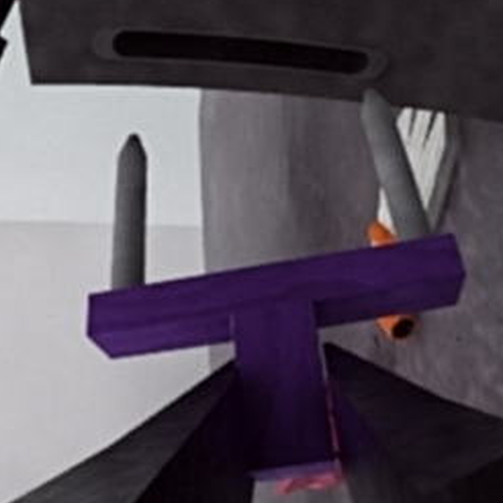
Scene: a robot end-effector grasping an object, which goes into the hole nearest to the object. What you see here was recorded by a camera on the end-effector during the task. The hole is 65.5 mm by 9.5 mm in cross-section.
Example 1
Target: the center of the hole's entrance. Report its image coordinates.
(245, 51)
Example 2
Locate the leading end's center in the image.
(250, 112)
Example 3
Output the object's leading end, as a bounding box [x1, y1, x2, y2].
[124, 85, 377, 142]
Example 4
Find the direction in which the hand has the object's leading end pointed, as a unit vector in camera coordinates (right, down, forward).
[-0.10, -0.87, 0.48]
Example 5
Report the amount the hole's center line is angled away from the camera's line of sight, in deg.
45.6 deg
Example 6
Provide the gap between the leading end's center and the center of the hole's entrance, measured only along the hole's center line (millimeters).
19.2 mm
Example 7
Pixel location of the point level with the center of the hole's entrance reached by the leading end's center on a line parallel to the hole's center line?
(244, 53)
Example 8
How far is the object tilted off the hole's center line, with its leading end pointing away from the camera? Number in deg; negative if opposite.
7.8
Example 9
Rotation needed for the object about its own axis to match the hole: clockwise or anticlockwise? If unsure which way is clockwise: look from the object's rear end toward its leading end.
Clockwise
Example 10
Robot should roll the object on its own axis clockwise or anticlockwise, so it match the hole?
clockwise
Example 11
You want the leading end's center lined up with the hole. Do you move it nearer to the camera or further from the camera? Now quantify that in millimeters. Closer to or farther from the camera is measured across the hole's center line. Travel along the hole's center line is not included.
Nearer, 0.7 mm
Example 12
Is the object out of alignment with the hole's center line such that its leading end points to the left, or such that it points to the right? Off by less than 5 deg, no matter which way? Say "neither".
neither
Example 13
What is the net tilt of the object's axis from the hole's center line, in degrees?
7.9 deg
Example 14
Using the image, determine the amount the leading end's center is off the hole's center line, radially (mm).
0.8 mm
